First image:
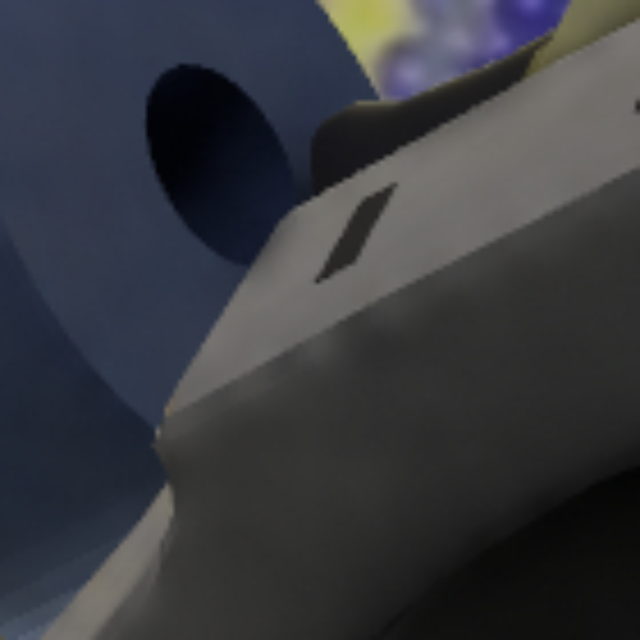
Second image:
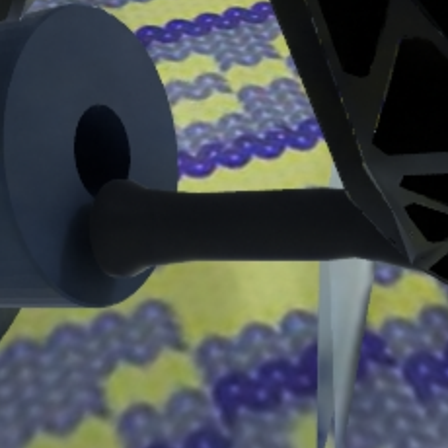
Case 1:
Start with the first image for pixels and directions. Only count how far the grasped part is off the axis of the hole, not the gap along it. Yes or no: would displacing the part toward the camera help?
Yes
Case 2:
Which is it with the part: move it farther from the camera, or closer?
Move it closer to the camera, 9.9 mm.
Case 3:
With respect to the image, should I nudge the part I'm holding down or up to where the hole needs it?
up
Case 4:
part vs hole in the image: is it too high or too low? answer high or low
low
